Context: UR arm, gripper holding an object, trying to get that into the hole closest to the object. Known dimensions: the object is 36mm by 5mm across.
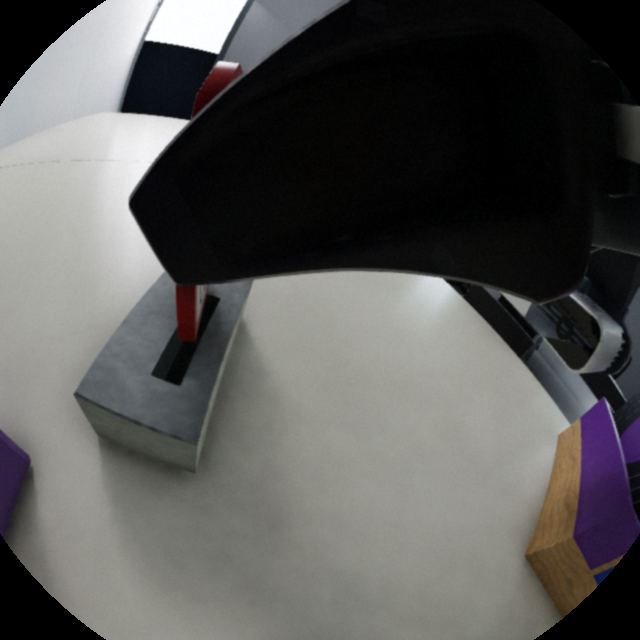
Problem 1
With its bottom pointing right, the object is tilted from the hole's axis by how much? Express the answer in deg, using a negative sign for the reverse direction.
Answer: 6
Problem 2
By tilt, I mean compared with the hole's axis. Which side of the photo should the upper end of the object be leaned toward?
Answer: The right.
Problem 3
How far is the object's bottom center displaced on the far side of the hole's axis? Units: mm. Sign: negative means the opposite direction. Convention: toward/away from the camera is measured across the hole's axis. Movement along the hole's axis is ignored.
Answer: 11
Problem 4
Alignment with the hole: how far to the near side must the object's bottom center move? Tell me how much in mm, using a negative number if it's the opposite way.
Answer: 11
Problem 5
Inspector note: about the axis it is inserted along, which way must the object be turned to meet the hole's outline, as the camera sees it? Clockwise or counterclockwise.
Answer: clockwise
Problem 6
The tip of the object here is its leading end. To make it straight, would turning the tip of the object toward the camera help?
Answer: No
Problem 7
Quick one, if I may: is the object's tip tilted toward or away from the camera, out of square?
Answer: Toward
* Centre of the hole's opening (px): [189, 330]
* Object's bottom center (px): [197, 302]
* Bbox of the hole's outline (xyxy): [150, 290, 220, 386]
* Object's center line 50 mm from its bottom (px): [215, 141]
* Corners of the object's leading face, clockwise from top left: [199, 273], [212, 275], [195, 342], [178, 340]
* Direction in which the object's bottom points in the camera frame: [-0.29, 0.76, 0.59]
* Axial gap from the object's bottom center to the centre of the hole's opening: 2 mm
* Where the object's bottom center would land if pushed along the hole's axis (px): [196, 307]
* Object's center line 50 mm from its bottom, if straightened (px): [236, 146]
